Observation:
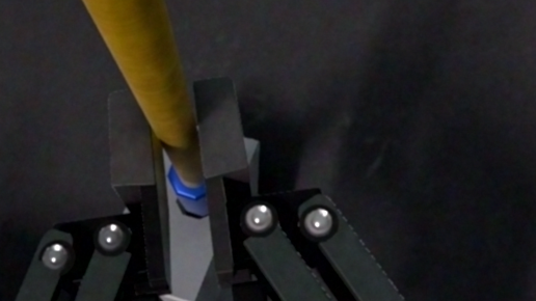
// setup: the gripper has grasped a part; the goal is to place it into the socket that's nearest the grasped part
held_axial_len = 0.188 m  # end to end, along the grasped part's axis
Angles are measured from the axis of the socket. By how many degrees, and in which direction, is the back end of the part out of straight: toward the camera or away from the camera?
25.3°, toward the camera
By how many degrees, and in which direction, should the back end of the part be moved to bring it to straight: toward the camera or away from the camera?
25.3°, away from the camera
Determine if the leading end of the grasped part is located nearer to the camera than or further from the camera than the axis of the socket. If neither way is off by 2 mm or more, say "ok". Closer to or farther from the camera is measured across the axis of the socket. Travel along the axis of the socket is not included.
nearer
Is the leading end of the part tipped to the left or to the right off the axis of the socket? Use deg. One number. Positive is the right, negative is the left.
+2.4
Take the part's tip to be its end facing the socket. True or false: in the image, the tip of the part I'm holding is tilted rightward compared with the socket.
True
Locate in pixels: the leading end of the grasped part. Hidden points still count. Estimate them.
(201, 193)
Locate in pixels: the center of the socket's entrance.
(198, 199)
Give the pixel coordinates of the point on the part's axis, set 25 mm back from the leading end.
(197, 182)
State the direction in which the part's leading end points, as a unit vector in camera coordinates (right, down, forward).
[0.03, 0.04, 1.00]
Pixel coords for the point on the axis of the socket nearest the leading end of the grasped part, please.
(195, 174)
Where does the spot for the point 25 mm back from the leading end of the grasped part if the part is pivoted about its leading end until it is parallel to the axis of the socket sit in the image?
(197, 148)
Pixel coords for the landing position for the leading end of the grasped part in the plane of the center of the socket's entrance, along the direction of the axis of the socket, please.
(204, 218)
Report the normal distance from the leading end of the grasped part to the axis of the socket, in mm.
8.1
